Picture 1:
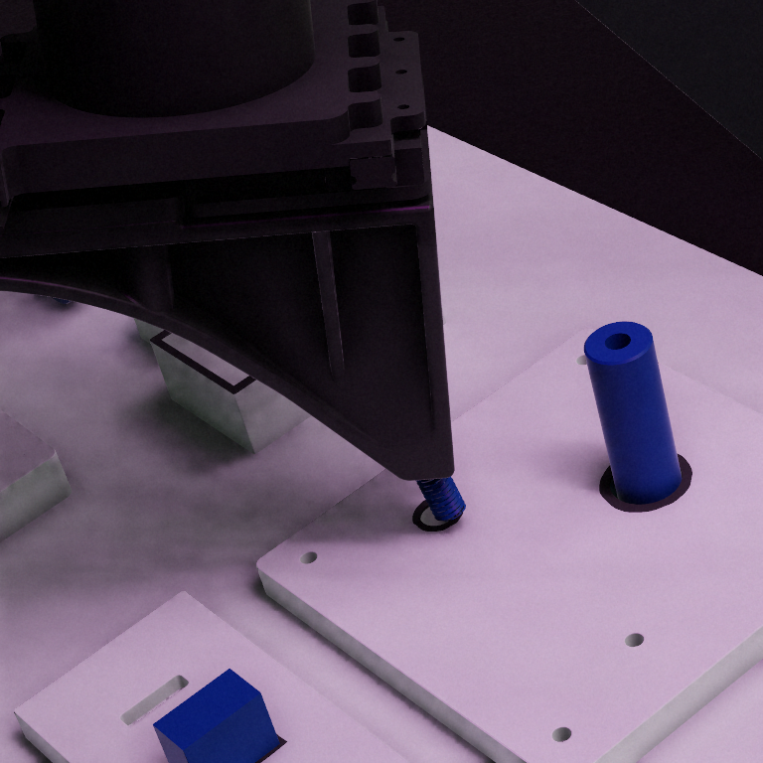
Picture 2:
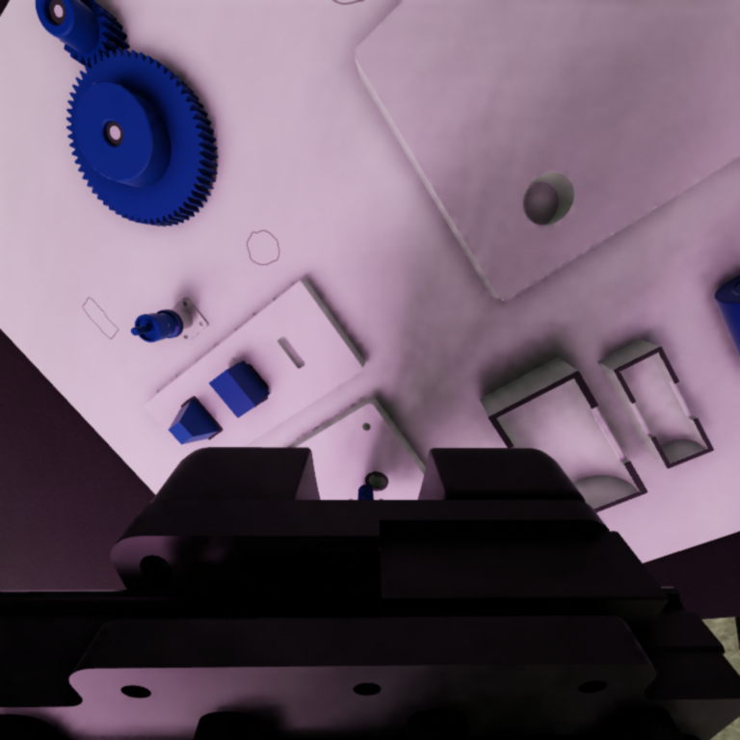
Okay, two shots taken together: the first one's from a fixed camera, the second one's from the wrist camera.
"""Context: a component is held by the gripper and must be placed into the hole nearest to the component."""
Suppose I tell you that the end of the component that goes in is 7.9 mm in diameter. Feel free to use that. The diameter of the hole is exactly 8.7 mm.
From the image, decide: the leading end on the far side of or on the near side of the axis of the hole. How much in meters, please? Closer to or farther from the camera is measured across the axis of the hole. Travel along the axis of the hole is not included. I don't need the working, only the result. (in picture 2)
Far side, 0.0044 m
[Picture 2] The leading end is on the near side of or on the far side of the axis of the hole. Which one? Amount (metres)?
Far side, 0.0044 m
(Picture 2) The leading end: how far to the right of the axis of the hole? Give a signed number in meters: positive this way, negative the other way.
-0.0046
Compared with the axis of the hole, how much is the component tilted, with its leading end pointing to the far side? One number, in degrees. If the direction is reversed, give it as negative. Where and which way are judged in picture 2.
+12
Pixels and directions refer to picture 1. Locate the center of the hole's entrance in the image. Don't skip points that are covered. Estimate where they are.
(437, 513)
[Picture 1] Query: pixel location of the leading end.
(450, 512)
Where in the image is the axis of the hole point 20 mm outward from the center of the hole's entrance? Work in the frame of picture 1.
(419, 449)
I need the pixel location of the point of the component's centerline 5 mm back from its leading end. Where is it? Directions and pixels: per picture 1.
(442, 495)
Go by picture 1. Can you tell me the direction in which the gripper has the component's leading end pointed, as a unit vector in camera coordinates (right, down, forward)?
[0.41, 0.80, 0.44]
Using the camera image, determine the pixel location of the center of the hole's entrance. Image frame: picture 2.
(376, 481)
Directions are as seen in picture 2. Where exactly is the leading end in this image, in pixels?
(365, 491)
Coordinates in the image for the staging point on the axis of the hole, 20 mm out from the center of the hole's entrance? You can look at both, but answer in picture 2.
(371, 508)
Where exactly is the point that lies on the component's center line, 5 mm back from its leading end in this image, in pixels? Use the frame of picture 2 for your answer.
(365, 496)
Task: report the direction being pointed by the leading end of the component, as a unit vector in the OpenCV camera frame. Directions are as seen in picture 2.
[-0.02, -0.12, 0.99]
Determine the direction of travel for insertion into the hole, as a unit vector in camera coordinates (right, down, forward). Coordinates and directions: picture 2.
[0.14, -0.30, 0.94]
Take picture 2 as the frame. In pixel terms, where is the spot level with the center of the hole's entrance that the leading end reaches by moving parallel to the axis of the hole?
(366, 486)
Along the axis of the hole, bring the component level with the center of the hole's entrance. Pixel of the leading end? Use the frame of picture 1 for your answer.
(454, 524)
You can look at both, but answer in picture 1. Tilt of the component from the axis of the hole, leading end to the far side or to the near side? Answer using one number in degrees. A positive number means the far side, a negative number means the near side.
-10
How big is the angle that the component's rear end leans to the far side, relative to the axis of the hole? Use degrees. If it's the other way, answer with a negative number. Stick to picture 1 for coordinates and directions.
+10
